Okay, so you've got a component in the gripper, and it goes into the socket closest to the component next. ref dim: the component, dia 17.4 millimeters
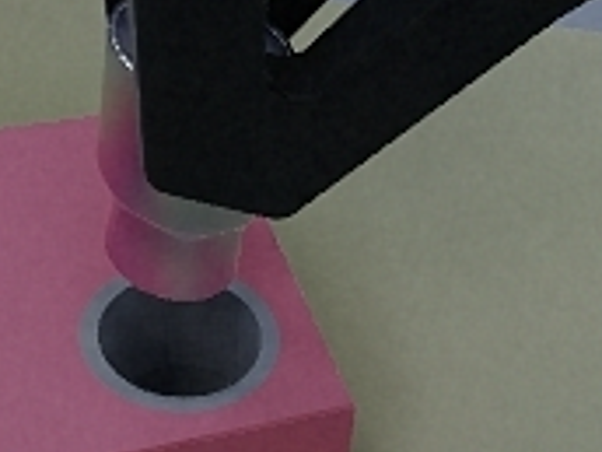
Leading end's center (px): (172,252)
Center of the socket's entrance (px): (180,335)
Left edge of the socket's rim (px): (97,333)
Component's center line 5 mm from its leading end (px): (178,215)
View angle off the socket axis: 43 degrees
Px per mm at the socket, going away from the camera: 6.7
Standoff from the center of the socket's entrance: 8.3 mm
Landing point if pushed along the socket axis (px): (174,308)
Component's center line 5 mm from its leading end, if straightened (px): (170,215)
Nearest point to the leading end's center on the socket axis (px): (178,279)

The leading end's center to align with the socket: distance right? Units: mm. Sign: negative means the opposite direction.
0.5

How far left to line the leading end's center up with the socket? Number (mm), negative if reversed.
-0.5

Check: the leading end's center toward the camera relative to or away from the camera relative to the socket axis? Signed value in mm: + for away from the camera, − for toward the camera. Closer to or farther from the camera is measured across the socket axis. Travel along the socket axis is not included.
4.0

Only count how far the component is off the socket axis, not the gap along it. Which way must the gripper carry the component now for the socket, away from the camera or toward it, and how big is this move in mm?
Toward the camera, 4.0 mm.

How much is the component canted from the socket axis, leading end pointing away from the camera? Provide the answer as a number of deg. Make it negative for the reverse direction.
0

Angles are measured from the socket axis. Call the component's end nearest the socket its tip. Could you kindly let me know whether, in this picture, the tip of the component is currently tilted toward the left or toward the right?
The tip is tilted toward the left.

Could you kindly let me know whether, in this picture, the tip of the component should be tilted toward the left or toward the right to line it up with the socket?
The tip should be tilted toward the right.
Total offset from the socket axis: 4.0 mm
